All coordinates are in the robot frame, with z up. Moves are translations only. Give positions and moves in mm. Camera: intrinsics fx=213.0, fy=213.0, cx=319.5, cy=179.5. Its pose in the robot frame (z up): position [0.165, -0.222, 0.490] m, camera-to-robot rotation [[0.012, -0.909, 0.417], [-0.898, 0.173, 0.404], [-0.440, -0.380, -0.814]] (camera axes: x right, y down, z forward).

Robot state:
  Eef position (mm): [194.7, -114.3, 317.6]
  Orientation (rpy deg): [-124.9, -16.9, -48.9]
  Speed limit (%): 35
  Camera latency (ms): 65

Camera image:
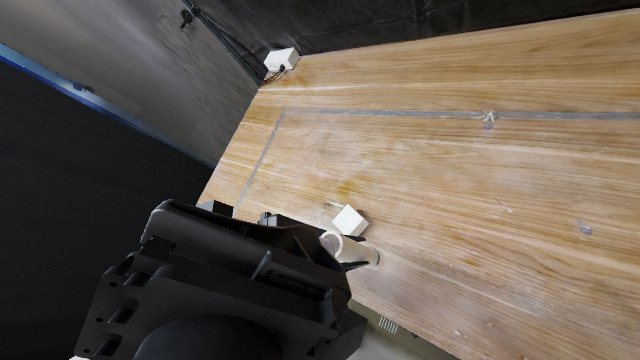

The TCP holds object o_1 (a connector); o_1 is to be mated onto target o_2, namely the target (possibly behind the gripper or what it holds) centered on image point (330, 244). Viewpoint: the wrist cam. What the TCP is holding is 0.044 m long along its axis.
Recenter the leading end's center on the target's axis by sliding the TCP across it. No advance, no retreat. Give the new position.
[207.4, -116.4, 317.6]
